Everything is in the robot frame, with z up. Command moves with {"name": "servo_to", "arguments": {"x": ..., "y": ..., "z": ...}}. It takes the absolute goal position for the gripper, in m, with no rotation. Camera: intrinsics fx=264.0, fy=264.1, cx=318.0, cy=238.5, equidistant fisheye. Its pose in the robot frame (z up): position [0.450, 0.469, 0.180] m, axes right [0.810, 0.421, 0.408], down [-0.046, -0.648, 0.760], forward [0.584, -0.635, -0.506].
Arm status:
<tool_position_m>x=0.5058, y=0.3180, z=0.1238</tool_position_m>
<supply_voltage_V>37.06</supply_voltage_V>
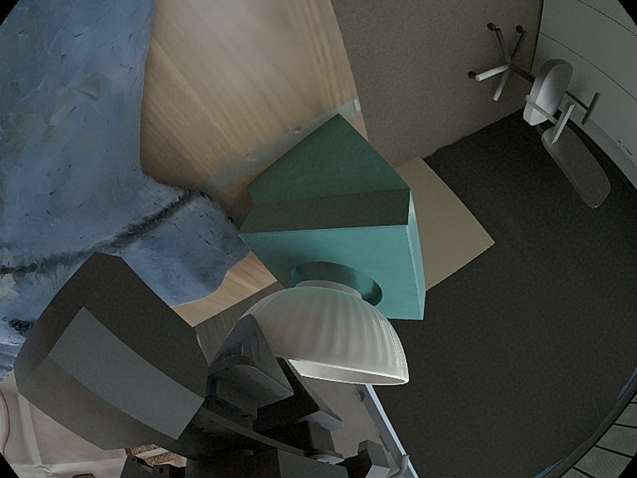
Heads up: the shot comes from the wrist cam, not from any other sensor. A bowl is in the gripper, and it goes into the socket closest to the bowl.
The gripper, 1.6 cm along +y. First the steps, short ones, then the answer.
Now at x=0.5058, y=0.3180, z=0.1238
Move by x=0.0000, y=0.0160, z=0.0000
x: 0.5058 + 0.0000 = 0.5058
y: 0.3180 + 0.0160 = 0.3340
z: 0.1238 + 0.0000 = 0.1238
So: {"name": "servo_to", "arguments": {"x": 0.5058, "y": 0.3340, "z": 0.1238}}
